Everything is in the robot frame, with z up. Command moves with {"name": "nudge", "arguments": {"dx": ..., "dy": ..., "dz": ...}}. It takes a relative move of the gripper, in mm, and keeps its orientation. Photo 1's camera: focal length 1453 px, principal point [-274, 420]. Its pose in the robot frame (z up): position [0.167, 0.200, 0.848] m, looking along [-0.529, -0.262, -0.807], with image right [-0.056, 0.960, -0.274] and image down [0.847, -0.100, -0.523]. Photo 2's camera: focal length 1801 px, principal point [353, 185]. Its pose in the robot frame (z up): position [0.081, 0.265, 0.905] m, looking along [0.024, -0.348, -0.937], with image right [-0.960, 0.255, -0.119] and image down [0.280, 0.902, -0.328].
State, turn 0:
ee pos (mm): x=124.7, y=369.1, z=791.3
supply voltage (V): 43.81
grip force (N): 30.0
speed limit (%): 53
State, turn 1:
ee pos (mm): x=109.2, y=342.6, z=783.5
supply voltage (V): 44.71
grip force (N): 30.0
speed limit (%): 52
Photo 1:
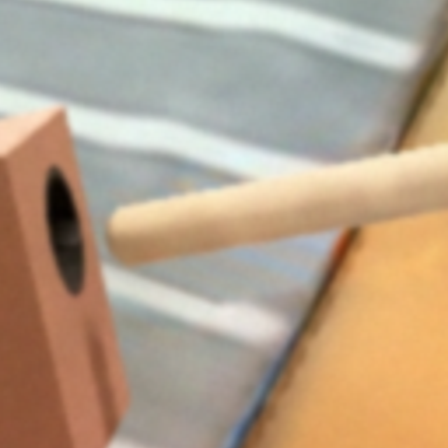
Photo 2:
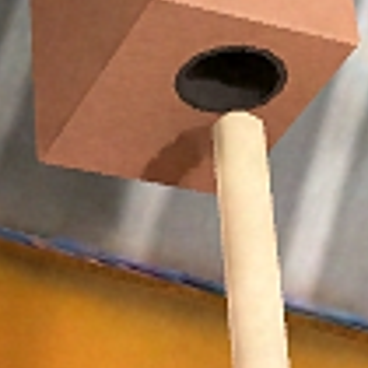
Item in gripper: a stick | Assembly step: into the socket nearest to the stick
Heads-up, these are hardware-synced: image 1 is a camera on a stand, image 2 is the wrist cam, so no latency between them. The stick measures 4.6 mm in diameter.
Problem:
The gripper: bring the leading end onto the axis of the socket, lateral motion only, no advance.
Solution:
{"name": "nudge", "arguments": {"dx": -0.2, "dy": -0.4, "dz": 1.9}}
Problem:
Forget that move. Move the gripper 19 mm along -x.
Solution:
{"name": "nudge", "arguments": {"dx": -19.0, "dy": 0.0, "dz": 0.0}}
